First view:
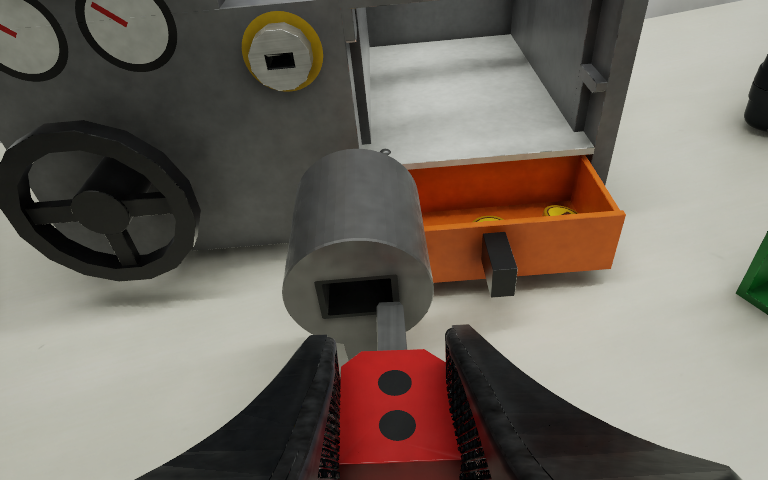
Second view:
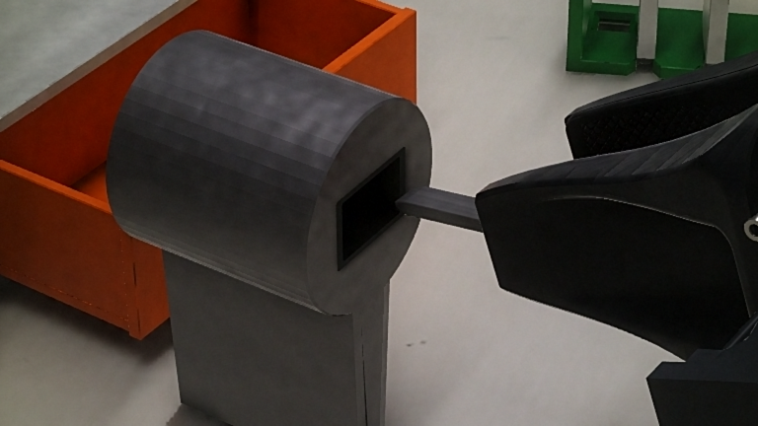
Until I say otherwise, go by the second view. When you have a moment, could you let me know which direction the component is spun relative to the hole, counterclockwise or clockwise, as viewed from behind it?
Clockwise

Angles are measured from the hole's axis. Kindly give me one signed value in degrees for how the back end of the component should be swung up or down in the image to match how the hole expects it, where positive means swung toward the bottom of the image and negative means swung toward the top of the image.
+6°

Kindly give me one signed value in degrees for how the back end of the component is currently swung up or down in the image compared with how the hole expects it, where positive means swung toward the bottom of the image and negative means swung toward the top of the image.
-6°

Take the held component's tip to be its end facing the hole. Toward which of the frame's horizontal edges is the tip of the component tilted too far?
Toward the bottom edge

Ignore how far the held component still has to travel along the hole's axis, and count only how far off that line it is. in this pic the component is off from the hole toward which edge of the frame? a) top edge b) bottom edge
a

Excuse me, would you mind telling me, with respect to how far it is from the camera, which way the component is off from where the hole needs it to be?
Too far from the camera

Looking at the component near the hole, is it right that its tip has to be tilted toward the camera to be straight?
Yes

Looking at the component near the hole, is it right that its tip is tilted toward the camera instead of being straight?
No

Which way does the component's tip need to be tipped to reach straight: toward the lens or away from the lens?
Toward the lens, by 5°.

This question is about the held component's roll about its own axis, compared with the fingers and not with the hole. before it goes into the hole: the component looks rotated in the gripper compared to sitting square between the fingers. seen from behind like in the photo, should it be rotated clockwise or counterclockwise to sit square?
counterclockwise

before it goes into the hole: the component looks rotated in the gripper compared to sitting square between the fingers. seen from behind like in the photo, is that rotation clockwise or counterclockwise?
clockwise

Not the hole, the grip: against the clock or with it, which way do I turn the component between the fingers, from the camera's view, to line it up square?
against
